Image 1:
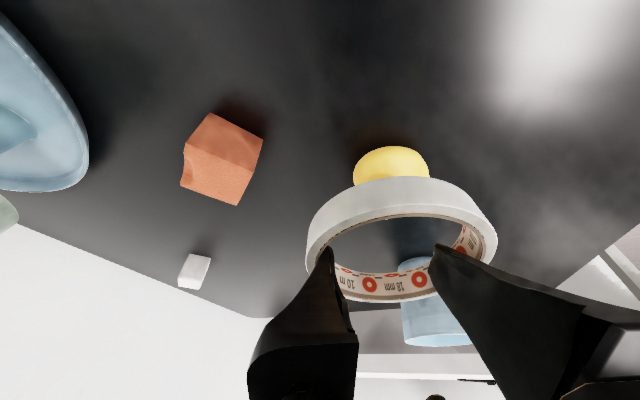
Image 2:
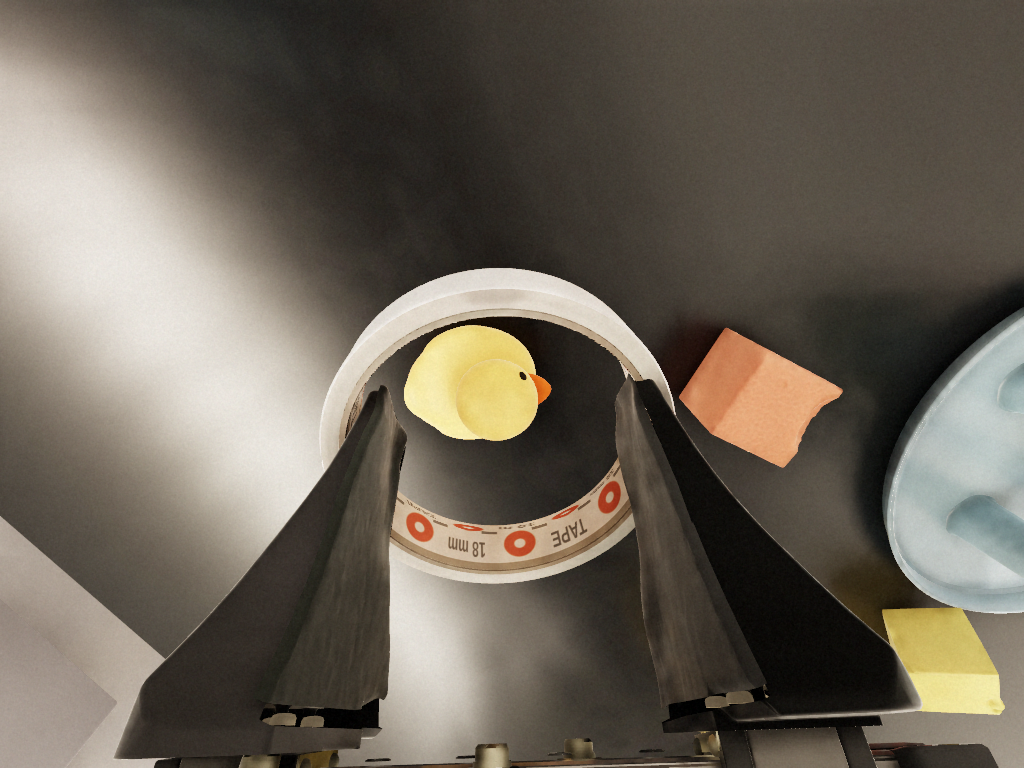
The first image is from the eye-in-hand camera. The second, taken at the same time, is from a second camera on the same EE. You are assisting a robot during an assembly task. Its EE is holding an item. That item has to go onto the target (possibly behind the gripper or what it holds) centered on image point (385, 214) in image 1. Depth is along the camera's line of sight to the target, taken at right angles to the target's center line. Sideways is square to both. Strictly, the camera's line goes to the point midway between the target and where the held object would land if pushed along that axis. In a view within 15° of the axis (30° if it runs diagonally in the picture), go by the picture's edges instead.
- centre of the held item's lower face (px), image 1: (386, 238)
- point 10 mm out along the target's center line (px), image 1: (388, 228)
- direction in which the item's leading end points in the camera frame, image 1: [0.03, -0.68, 0.74]
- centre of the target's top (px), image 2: (497, 416)
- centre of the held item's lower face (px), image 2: (499, 424)
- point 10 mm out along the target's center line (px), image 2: (498, 430)
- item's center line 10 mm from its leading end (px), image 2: (501, 444)
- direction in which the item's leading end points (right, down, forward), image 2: [-0.08, -0.45, 0.89]
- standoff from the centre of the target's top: 14 mm
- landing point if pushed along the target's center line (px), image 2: (498, 403)
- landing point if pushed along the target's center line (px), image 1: (382, 218)
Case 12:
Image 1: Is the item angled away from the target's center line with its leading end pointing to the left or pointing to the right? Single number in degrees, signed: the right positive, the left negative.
-1.4
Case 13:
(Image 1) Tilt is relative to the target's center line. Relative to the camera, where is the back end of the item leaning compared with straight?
Toward the camera
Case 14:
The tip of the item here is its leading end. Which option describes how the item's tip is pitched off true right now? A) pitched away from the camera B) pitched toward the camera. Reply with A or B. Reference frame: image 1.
A
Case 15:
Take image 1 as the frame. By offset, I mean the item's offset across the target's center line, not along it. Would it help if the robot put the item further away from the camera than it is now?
No
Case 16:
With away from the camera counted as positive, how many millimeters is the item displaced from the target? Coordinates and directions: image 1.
4 mm
